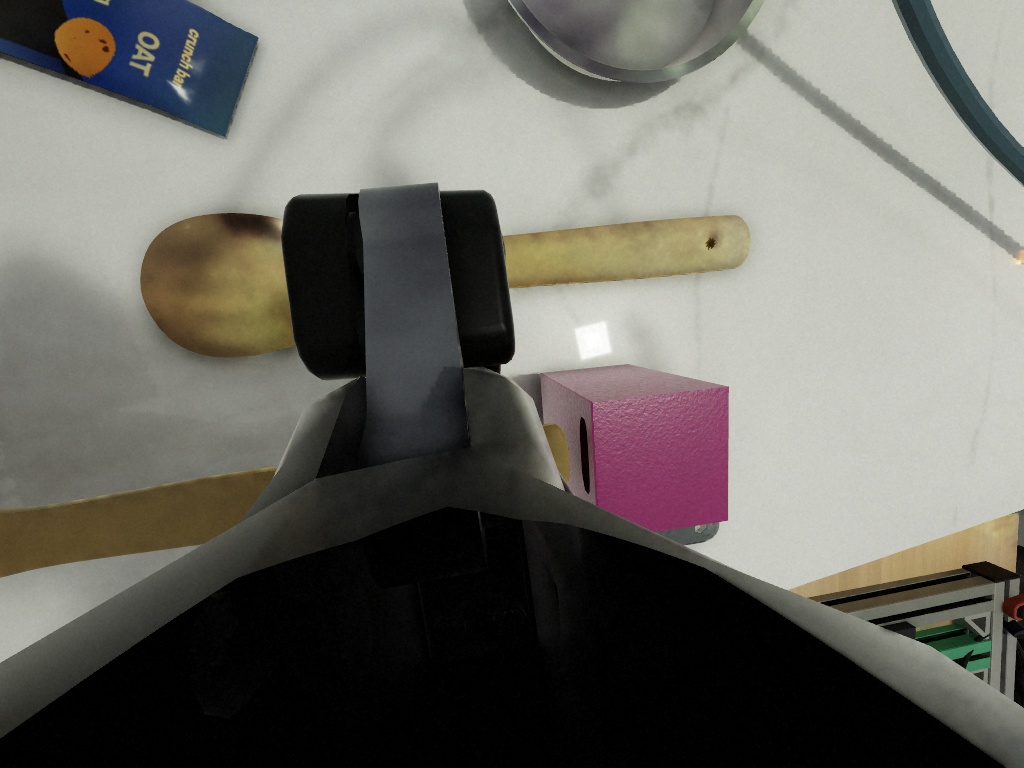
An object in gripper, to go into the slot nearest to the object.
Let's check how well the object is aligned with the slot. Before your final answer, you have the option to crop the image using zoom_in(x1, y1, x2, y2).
zoom_in(480, 390, 630, 540)
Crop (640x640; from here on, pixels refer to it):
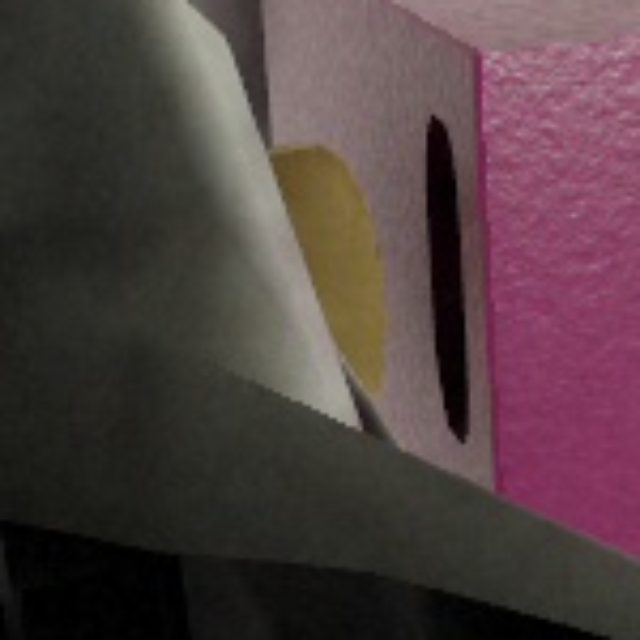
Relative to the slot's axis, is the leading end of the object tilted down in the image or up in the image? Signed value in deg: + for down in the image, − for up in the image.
-1
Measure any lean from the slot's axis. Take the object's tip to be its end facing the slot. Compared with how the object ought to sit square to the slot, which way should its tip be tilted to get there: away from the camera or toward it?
Away from the camera
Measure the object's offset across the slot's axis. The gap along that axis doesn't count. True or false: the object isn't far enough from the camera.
False
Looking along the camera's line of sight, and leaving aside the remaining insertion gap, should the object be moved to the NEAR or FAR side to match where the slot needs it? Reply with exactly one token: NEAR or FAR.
NEAR
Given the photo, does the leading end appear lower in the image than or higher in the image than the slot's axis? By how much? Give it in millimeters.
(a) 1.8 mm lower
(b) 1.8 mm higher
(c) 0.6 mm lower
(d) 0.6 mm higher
d
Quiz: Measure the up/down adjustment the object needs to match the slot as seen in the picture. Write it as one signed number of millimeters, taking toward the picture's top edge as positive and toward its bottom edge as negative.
-0.6 mm
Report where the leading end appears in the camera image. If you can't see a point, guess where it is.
(376, 280)
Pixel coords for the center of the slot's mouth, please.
(446, 279)
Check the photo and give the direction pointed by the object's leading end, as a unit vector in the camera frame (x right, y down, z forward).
[0.99, -0.13, 0.09]
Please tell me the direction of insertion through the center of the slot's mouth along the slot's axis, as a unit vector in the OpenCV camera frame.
[0.99, -0.10, 0.12]
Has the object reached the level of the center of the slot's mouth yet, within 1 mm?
No
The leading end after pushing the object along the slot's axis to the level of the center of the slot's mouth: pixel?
(434, 273)
